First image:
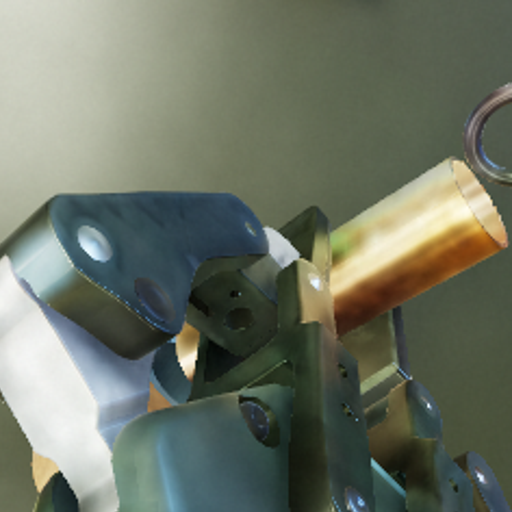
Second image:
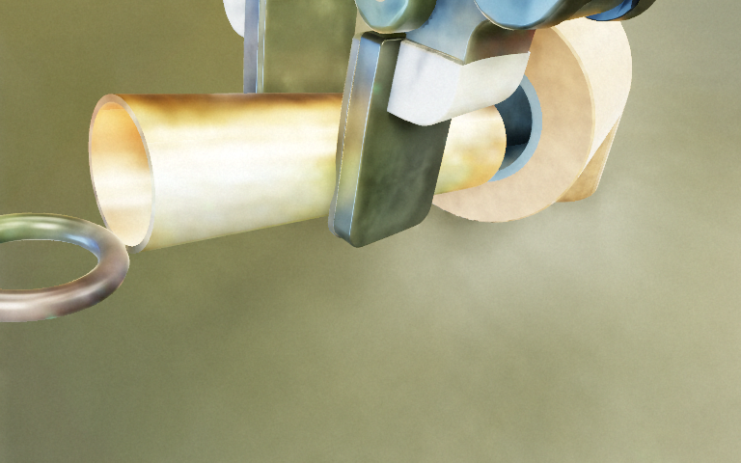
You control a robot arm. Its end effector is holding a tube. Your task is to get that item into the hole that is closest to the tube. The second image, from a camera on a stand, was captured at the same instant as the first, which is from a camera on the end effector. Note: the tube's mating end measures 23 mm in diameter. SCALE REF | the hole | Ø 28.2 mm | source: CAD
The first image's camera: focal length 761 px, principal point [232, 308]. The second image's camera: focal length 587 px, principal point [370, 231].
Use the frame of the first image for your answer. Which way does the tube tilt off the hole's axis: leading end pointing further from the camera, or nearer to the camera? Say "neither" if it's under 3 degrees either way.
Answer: Further
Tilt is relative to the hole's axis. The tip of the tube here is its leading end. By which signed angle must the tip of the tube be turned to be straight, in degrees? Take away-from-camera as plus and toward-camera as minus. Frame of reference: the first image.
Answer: -6°
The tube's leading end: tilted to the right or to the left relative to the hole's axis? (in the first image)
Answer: Left
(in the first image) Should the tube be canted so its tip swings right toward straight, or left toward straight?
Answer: Right
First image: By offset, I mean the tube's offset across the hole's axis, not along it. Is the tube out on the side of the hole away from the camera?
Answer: Yes
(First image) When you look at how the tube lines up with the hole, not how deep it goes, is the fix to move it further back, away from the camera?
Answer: No
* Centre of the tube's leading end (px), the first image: [206, 360]
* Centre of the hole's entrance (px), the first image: [197, 380]
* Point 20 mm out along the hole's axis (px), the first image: [236, 327]
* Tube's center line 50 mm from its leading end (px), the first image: [355, 273]
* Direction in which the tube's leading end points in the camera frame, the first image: [-0.73, 0.45, 0.52]
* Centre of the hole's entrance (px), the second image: [474, 119]
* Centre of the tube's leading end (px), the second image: [464, 140]
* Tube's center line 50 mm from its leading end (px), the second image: [300, 157]
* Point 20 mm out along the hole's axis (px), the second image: [439, 145]
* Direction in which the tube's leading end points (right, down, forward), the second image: [0.71, -0.17, 0.68]
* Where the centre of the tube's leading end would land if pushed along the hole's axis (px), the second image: [471, 135]
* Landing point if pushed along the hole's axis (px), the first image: [199, 371]
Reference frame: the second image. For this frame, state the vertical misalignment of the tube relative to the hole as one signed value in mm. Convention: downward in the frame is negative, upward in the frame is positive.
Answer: -4.2 mm
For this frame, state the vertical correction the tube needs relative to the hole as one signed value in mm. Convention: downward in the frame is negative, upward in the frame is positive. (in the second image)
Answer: +4.2 mm
